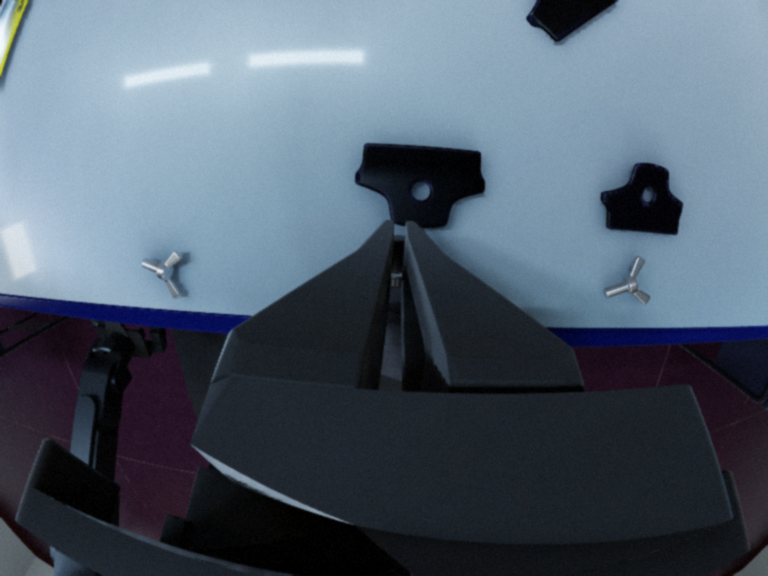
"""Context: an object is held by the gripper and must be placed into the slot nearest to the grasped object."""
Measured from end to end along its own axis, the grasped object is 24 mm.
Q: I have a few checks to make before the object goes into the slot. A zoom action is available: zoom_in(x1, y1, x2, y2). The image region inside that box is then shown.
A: zoom_in(340, 180, 520, 360)
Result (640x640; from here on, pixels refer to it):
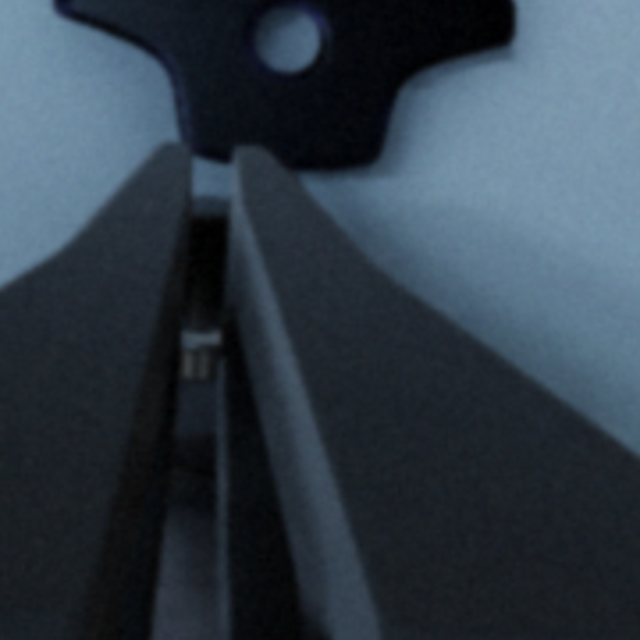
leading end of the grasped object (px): [192, 425]
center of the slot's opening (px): [257, 459]
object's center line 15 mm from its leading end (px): [202, 292]
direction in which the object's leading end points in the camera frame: [-0.04, 0.82, 0.57]
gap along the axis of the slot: 0.7 mm
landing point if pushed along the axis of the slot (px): [192, 430]
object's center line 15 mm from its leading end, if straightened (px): [200, 296]
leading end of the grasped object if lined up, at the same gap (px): [257, 454]
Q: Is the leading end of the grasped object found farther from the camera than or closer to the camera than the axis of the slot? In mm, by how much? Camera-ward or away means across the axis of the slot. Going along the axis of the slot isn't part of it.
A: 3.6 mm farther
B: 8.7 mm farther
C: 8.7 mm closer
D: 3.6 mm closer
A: A
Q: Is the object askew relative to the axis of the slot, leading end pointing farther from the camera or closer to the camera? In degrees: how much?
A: 2.5° closer
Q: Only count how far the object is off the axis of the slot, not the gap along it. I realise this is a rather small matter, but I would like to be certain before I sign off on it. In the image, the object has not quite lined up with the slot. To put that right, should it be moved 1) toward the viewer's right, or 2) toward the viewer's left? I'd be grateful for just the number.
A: 1
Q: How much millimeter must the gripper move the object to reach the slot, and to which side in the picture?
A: 6.4 mm to the right
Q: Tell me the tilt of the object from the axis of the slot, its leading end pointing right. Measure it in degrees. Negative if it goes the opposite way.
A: -0.5
